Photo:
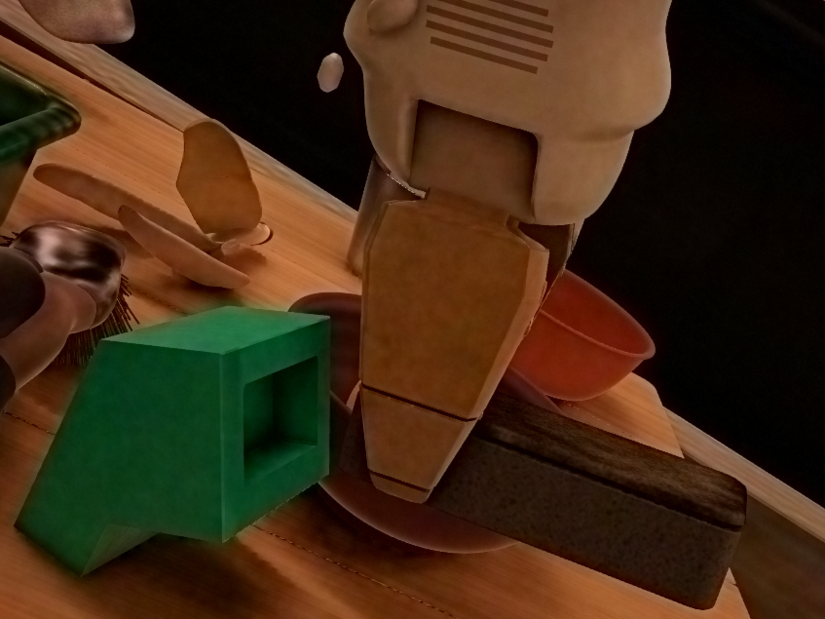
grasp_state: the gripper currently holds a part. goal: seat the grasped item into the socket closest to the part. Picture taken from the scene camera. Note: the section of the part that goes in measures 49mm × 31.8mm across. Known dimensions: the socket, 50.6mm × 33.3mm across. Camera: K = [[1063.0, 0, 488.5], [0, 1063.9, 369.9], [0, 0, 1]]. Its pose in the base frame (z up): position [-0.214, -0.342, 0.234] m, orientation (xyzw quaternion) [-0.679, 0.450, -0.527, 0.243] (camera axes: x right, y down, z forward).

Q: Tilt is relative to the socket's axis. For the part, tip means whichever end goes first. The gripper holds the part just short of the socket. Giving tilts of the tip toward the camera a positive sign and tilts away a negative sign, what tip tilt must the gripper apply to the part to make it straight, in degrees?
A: -7.0°
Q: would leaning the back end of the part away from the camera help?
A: no
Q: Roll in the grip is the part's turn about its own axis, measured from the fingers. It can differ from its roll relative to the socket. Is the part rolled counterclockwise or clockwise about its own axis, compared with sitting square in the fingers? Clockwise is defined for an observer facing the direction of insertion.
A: clockwise
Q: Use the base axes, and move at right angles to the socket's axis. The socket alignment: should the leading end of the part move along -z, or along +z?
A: -z
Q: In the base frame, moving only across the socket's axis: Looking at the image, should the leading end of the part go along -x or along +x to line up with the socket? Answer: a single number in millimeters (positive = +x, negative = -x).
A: -14
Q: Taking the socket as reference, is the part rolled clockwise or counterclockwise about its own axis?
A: clockwise
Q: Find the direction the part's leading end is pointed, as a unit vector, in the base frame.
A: [0.25, 0.93, -0.25]
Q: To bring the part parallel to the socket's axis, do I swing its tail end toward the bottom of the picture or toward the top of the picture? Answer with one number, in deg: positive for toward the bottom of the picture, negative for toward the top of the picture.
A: -12.8
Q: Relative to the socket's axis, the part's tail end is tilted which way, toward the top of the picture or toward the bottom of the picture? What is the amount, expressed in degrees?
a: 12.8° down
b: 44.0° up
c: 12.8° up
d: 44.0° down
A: a
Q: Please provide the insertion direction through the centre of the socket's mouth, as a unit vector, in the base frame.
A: [0.27, 0.83, -0.48]
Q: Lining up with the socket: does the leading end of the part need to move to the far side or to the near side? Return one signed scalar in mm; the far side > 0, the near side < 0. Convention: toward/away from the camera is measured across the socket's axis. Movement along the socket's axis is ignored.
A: -13
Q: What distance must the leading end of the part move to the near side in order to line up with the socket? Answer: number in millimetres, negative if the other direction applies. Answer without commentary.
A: +13
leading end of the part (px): (369, 409)
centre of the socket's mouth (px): (283, 417)
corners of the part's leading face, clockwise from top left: (359, 376), (402, 358), (378, 438), (333, 466)
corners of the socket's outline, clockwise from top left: (243, 385), (318, 354), (317, 445), (244, 488)
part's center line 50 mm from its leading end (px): (506, 461)
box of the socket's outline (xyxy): [243, 354, 318, 488]
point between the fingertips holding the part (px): (428, 451)
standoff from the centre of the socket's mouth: 25 mm
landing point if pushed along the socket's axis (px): (303, 401)
